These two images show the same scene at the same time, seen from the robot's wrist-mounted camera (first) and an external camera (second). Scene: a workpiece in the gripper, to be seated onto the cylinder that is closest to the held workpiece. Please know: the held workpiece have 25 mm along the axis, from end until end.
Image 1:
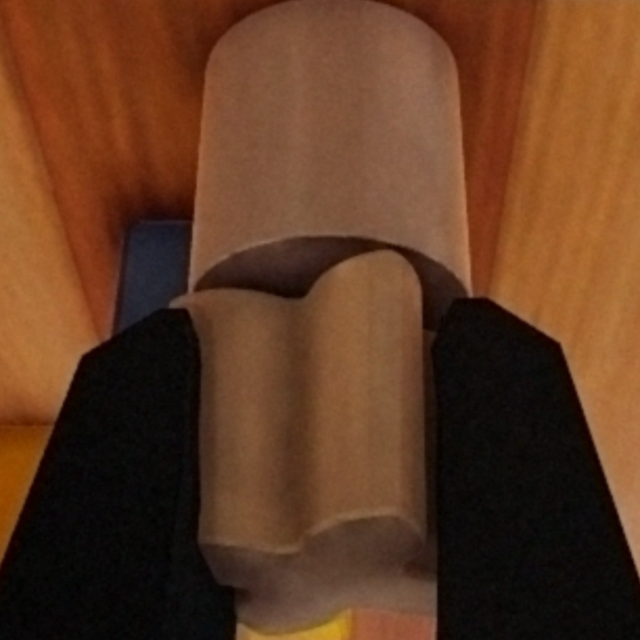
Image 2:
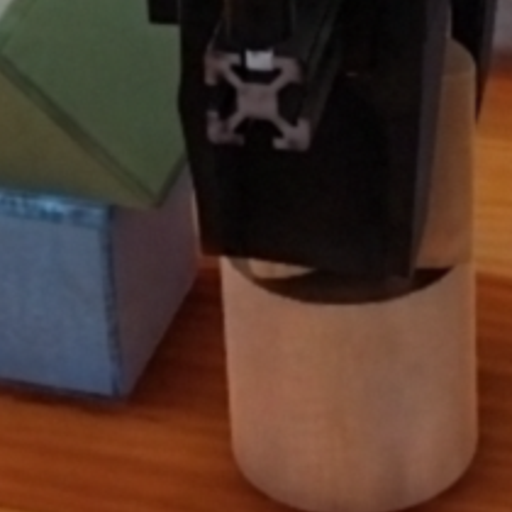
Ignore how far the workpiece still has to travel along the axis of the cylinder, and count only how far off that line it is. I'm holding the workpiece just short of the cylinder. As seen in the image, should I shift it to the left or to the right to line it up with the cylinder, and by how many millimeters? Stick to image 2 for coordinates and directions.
To the left, 0.7 mm

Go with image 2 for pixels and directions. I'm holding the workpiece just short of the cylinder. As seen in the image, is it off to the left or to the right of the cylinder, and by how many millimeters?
To the right, 0.7 mm

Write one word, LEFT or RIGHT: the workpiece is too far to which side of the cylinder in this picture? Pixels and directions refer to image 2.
RIGHT
